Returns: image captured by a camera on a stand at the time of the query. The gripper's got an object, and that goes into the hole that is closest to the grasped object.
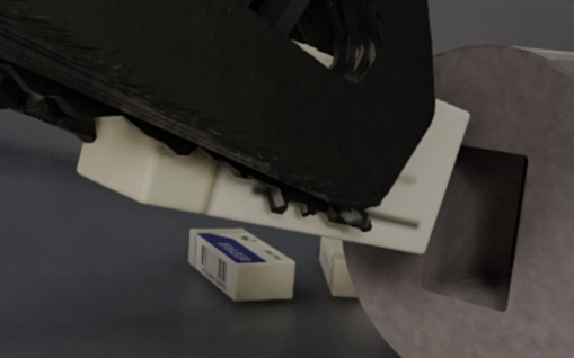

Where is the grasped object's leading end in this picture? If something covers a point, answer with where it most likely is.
(413, 174)
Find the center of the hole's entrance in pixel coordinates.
(471, 226)
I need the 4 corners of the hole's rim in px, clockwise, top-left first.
(437, 141), (528, 155), (506, 313), (420, 289)
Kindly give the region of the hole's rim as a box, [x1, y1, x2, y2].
[420, 141, 528, 313]
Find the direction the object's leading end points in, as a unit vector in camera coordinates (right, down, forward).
[0.65, 0.05, 0.76]
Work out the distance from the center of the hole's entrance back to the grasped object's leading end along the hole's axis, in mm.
8.4 mm
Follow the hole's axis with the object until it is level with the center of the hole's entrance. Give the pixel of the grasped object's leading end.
(452, 170)
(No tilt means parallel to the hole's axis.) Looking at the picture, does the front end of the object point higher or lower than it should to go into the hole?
lower
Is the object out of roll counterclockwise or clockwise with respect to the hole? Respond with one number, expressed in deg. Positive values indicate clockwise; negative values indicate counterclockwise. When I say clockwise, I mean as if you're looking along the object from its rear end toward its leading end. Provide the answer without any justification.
6
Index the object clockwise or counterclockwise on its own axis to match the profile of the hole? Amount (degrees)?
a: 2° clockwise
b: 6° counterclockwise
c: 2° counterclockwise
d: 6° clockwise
b
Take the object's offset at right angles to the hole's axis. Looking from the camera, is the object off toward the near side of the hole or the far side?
Far side
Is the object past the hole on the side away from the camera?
Yes
